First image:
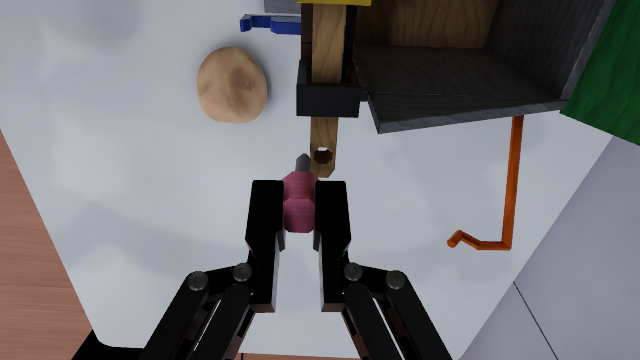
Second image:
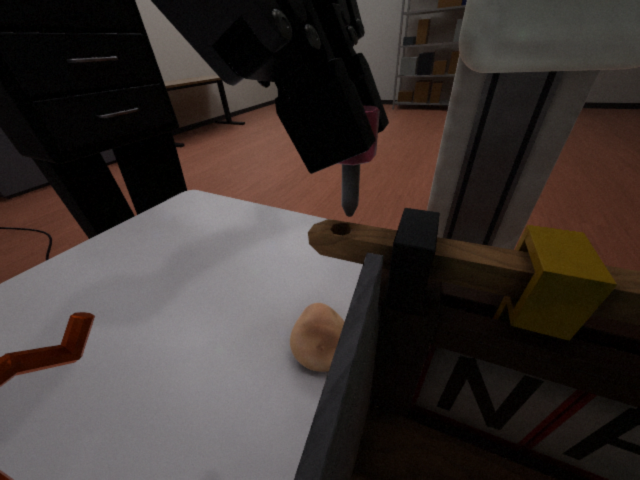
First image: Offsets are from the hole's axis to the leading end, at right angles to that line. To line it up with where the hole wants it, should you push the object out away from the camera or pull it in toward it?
Push out
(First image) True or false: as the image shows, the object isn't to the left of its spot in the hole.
False
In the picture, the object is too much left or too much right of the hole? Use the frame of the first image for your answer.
Too much left
